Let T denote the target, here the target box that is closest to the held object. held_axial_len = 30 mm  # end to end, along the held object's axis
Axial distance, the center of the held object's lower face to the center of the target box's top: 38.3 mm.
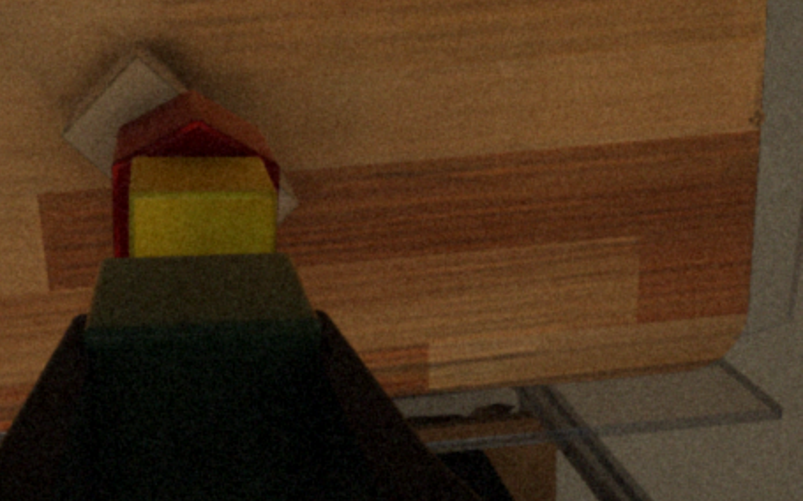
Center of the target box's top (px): [204, 265]
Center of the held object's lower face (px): [197, 342]
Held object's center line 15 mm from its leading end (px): [201, 383]
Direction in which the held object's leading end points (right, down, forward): [-0.07, -0.19, 0.98]
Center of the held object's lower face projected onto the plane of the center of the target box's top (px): [188, 256]
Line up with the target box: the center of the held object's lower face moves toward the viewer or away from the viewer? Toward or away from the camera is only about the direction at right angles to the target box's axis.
Away
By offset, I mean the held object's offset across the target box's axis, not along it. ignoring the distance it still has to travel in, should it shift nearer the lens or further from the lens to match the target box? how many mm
further from the lens, 2 mm
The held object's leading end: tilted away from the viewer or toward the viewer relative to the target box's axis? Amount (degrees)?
3° away
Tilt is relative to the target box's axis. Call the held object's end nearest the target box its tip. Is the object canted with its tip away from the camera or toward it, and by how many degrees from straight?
Tip away from the camera, 3°
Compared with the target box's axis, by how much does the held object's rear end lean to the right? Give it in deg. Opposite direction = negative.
0
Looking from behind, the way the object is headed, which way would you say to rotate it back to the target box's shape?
Clockwise.
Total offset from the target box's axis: 0.003 m
